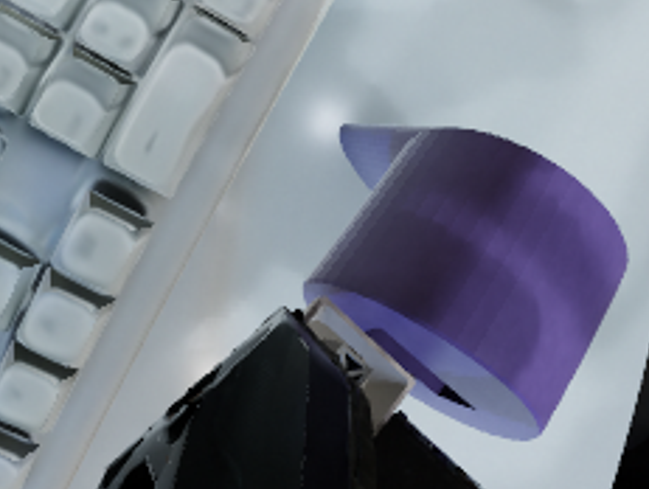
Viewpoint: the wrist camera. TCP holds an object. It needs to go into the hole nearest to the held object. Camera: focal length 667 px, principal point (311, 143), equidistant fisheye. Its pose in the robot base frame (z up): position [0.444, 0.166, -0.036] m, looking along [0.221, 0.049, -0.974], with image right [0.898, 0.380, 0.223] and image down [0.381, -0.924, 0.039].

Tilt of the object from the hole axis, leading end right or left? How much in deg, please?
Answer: Right, 2 degrees
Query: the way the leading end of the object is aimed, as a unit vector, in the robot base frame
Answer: [0.37, 0.88, -0.29]
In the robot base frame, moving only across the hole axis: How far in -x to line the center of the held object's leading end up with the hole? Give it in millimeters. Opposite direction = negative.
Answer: -9.0
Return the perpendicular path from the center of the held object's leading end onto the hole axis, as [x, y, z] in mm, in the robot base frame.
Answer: [9.0, -1.5, 6.0]
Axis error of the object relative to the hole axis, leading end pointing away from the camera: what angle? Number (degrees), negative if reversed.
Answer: +1
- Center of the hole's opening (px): (416, 368)
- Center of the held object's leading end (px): (359, 337)
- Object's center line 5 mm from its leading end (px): (342, 360)
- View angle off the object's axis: 77 degrees
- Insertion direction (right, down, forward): [0.58, -0.71, 0.40]
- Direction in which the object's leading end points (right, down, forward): [0.61, -0.69, 0.40]
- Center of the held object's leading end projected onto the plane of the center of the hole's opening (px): (361, 334)
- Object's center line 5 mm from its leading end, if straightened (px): (342, 360)
